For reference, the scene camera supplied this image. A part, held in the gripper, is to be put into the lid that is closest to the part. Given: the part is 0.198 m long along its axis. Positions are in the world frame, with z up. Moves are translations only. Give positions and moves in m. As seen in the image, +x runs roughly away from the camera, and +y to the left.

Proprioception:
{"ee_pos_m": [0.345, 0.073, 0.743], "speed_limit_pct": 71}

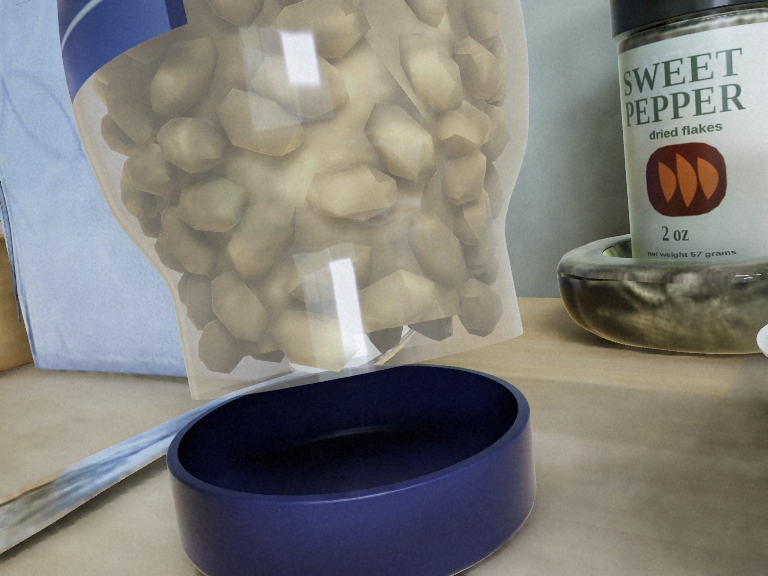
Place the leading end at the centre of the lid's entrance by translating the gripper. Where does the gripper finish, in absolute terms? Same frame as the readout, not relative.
[0.344, 0.076, 0.734]
